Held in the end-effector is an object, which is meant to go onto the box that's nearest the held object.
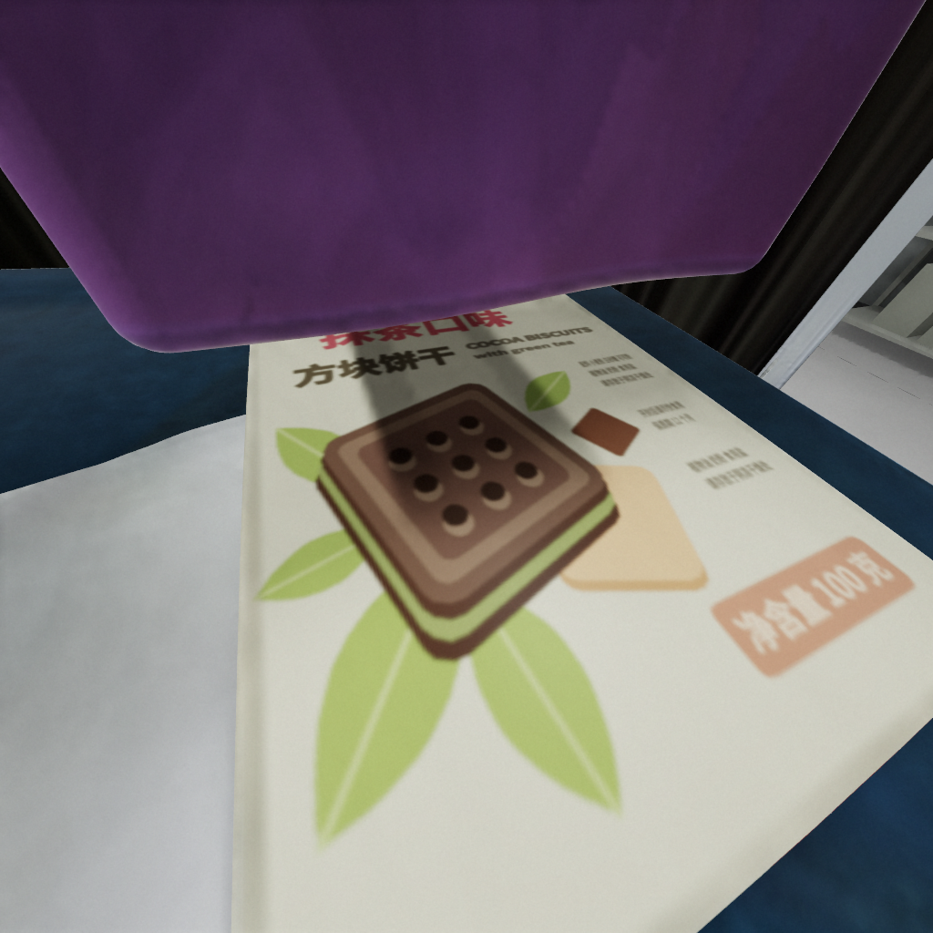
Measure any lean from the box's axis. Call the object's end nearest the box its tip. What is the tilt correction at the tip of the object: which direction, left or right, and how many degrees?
Left, 2°
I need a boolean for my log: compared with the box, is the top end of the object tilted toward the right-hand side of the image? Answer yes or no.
no
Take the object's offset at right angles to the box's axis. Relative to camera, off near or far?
Far
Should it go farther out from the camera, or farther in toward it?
Farther in toward the camera, 2.0 mm.
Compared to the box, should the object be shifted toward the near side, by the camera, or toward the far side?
Toward the near side, 2.0 mm.
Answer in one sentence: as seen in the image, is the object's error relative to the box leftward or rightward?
Its error is leftward.
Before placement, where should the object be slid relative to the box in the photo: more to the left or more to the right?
It should be slid more to the right.
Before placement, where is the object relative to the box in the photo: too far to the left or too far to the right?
It's too far to the left.
